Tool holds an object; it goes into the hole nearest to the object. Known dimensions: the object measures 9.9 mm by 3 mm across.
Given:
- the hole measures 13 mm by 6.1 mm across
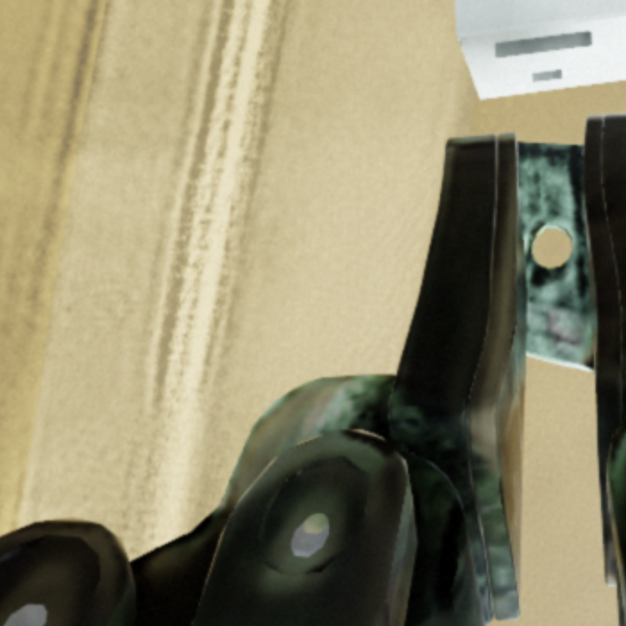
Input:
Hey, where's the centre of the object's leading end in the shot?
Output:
(548, 140)
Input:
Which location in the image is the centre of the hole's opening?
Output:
(543, 44)
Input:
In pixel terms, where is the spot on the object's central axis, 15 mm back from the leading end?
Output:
(553, 270)
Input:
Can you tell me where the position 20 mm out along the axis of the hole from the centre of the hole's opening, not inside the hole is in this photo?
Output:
(559, 206)
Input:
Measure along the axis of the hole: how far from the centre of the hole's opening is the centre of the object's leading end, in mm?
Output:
11.8 mm
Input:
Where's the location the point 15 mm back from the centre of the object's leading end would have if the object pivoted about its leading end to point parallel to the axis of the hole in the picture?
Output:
(561, 271)
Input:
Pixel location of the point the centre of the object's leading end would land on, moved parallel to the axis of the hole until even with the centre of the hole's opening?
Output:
(539, 49)
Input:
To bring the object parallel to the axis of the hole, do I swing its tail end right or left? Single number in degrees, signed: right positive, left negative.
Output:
4
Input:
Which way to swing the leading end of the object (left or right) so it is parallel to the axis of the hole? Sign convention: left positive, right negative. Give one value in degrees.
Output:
4
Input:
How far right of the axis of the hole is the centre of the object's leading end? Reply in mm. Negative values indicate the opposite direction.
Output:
-0.5
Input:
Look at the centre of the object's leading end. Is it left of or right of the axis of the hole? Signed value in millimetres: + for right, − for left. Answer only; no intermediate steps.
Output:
-0.5
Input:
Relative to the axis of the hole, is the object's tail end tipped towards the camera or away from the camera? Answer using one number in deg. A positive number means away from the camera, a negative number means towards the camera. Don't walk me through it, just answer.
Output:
-5
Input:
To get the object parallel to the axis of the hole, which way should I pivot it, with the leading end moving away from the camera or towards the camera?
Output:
Towards
